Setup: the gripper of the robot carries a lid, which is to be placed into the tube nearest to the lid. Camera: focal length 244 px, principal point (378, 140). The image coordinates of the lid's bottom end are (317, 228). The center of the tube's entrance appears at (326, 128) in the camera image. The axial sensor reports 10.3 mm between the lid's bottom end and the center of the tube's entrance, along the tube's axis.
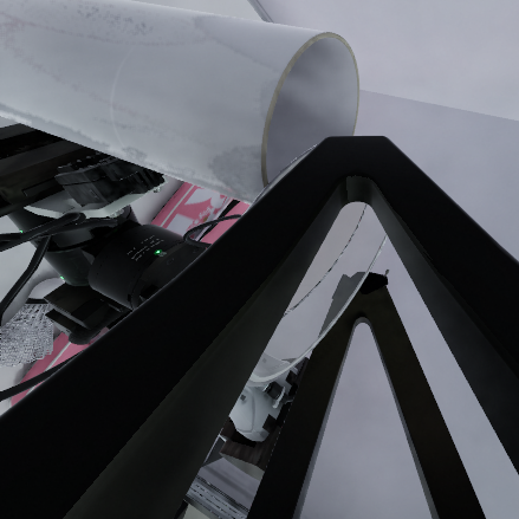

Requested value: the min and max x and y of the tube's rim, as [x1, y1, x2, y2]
[266, 38, 358, 214]

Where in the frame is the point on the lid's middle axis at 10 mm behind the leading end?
(342, 245)

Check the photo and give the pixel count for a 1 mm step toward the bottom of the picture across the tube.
2.7

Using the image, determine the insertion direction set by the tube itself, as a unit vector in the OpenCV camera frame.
[-0.95, -0.24, 0.22]

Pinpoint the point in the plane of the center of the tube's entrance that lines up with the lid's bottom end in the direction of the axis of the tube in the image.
(288, 218)

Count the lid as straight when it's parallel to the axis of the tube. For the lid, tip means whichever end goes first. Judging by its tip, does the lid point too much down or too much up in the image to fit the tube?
up

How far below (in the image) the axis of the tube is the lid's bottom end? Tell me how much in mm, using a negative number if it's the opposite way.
32

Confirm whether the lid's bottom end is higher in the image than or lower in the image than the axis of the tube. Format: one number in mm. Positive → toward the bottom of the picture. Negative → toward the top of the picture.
32

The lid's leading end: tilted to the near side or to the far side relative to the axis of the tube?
far side

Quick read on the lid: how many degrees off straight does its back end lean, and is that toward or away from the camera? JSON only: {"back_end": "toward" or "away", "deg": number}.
{"back_end": "toward", "deg": 10}

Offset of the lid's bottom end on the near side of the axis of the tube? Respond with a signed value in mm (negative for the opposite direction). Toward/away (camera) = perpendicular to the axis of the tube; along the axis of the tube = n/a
5

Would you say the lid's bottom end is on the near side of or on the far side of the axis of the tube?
near side
